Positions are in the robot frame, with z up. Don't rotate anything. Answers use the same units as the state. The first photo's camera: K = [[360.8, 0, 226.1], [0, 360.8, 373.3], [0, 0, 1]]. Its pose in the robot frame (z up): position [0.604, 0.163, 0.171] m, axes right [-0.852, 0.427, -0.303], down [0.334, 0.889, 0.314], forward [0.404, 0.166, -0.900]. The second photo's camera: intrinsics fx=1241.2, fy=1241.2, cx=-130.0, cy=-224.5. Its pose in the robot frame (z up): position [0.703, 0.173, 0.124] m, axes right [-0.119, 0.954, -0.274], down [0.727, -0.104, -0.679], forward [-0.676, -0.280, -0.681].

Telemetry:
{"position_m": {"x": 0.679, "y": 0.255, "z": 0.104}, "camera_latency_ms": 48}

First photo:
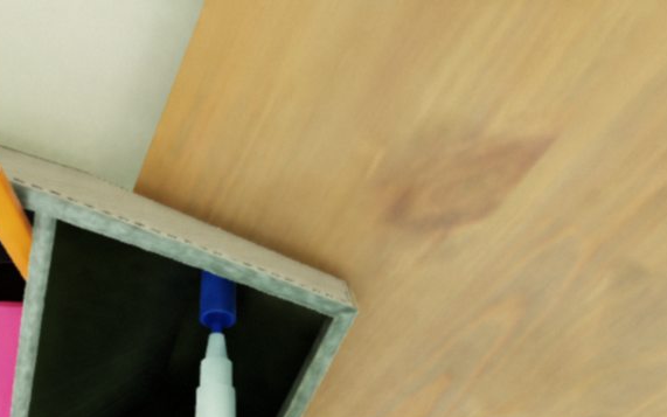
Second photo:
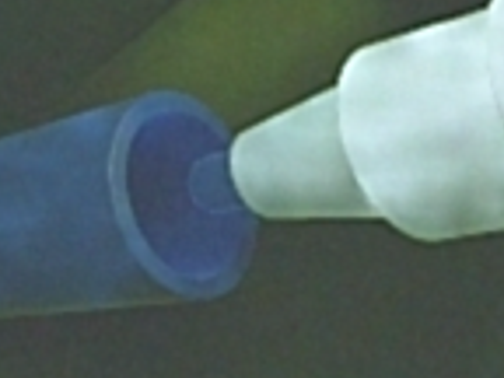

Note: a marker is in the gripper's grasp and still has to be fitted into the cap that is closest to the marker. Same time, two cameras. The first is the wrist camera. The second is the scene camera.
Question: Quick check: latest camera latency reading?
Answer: 48 ms

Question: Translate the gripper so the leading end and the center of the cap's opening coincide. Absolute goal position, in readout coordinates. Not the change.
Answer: {"x": 0.679, "y": 0.254, "z": 0.103}
